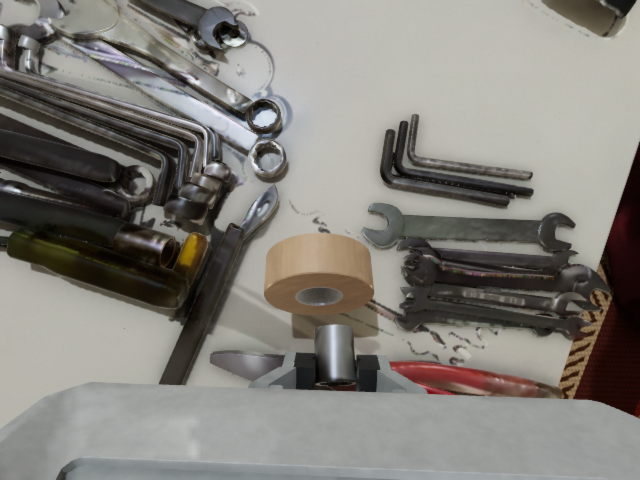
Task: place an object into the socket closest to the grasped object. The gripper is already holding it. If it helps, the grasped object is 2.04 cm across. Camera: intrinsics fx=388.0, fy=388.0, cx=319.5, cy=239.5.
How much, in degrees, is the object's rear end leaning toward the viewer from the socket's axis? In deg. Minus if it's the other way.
-5
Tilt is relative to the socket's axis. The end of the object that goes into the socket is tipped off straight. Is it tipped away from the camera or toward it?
toward
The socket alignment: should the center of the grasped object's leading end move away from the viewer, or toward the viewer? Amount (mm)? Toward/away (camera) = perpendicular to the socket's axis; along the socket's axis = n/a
2 mm toward
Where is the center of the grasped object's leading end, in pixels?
(333, 329)
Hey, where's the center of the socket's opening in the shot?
(319, 296)
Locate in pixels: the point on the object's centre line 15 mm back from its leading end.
(334, 359)
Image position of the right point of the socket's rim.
(341, 296)
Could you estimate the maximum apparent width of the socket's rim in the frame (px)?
44
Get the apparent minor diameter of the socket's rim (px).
17
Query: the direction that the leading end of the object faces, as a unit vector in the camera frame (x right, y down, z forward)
[-0.03, -0.90, 0.43]
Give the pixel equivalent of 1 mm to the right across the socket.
1.9
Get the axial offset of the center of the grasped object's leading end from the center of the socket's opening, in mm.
17
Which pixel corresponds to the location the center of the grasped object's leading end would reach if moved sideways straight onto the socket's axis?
(319, 328)
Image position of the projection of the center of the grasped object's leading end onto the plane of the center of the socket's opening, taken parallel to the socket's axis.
(332, 297)
